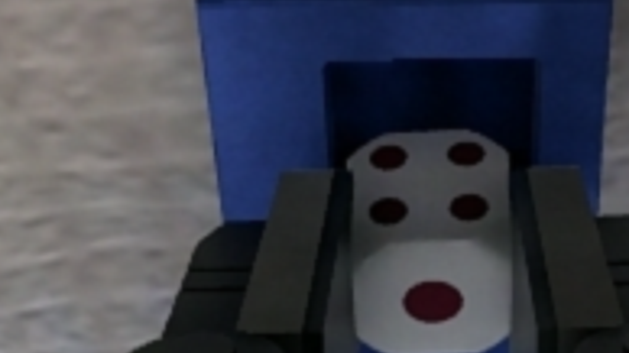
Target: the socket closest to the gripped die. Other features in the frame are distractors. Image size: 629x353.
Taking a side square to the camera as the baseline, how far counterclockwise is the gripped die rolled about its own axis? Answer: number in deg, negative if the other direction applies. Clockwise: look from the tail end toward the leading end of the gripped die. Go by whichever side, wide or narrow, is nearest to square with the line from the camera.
2
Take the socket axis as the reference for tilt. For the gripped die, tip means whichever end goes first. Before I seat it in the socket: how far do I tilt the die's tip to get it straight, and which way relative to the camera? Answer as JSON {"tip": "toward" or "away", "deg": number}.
{"tip": "toward", "deg": 3}
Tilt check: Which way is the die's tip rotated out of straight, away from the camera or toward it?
The tip is rotated 3° away from the camera.
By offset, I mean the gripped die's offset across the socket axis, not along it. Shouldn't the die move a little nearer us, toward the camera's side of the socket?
Yes
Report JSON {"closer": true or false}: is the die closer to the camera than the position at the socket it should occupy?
{"closer": false}
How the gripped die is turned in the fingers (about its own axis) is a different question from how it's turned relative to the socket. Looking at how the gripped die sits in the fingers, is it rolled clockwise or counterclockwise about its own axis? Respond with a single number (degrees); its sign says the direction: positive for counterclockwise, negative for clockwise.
2
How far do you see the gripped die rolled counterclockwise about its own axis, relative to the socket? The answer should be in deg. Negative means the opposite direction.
2
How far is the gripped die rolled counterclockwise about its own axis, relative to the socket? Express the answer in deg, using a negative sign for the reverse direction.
2
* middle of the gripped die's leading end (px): (430, 187)
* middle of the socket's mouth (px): (433, 140)
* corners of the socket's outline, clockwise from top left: (321, 61), (543, 57), (536, 212), (331, 216)
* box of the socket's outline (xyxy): [321, 57, 543, 216]
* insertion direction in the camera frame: [-0.02, -0.59, 0.80]
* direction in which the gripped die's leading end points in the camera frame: [-0.03, -0.55, 0.83]
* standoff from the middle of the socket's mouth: 1 mm
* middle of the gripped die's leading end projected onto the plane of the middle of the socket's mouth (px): (430, 179)
